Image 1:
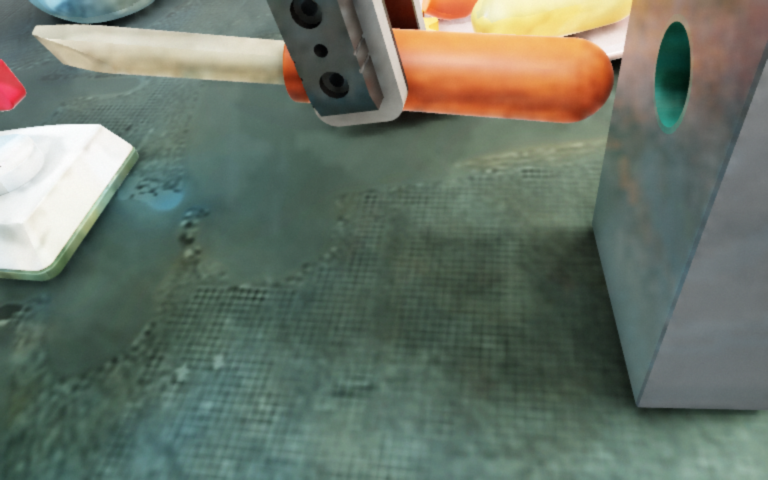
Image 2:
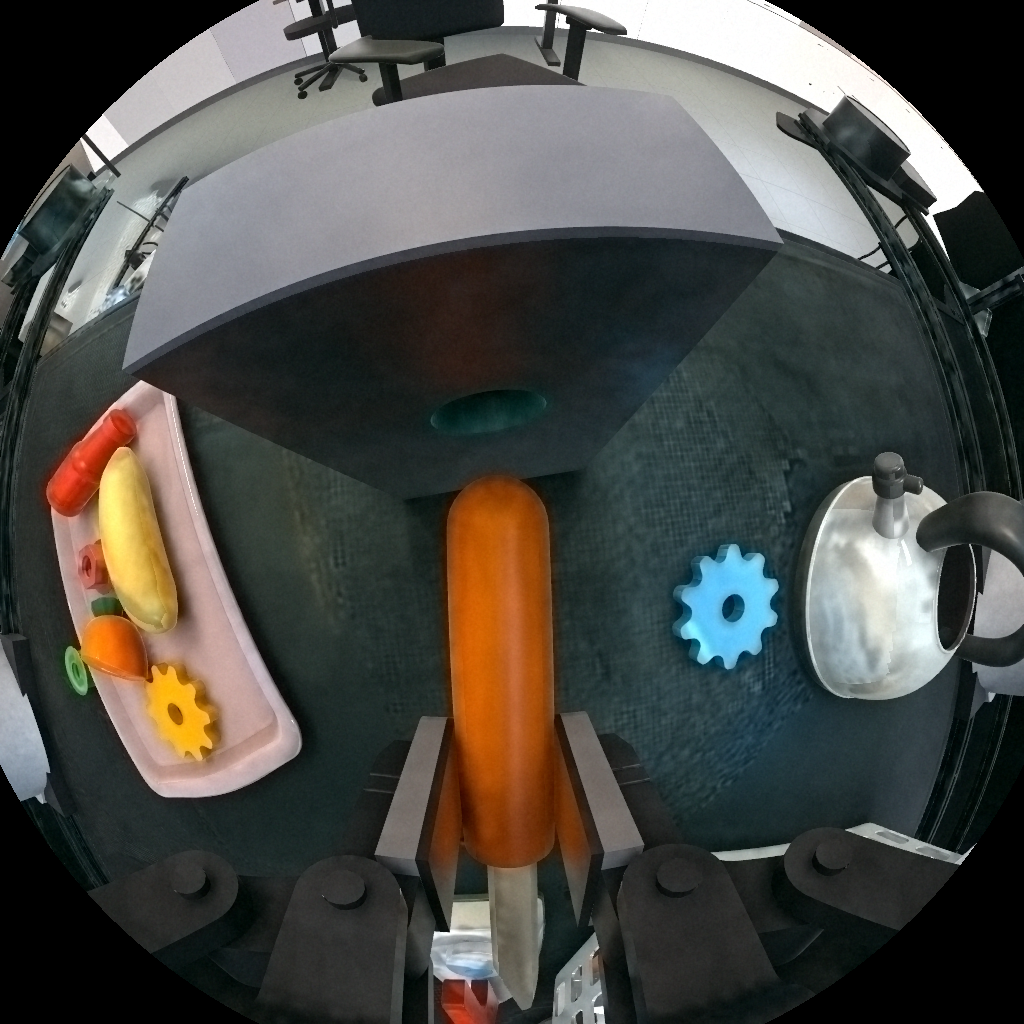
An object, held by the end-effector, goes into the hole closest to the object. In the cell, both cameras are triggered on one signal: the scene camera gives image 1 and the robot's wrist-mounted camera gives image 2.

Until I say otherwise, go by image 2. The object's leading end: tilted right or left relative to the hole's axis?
Right
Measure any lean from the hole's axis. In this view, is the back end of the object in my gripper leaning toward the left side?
Yes
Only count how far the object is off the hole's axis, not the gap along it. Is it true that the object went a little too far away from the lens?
Yes
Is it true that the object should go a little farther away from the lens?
No
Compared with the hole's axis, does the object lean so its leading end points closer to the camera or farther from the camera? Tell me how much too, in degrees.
Farther, 4°
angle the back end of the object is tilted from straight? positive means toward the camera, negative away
+4°
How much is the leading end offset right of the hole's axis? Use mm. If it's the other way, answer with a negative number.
0
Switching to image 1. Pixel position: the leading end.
(613, 84)
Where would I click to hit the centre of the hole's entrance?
(671, 75)
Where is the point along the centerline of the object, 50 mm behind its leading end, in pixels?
(399, 70)
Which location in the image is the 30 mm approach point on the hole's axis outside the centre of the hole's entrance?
(532, 84)
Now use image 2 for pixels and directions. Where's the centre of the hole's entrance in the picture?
(488, 414)
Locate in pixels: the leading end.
(496, 476)
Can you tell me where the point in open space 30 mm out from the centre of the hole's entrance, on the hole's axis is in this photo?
(515, 571)
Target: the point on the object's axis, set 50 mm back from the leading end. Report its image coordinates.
(504, 736)
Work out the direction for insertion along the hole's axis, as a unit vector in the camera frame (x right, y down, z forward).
[-0.17, -0.98, 0.08]
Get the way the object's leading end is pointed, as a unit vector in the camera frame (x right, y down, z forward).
[-0.03, -0.99, 0.15]
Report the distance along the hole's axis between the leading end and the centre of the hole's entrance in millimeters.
12 mm
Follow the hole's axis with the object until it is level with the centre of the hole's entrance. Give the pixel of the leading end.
(486, 417)
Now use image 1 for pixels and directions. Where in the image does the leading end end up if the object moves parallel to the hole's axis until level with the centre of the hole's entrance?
(668, 80)
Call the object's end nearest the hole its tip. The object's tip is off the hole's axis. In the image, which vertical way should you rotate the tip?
Up
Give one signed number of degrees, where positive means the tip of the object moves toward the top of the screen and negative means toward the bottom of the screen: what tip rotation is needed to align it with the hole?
7
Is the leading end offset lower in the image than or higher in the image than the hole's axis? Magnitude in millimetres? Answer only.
Lower, 1 mm
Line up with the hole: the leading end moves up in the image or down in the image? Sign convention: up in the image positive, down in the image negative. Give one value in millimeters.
1
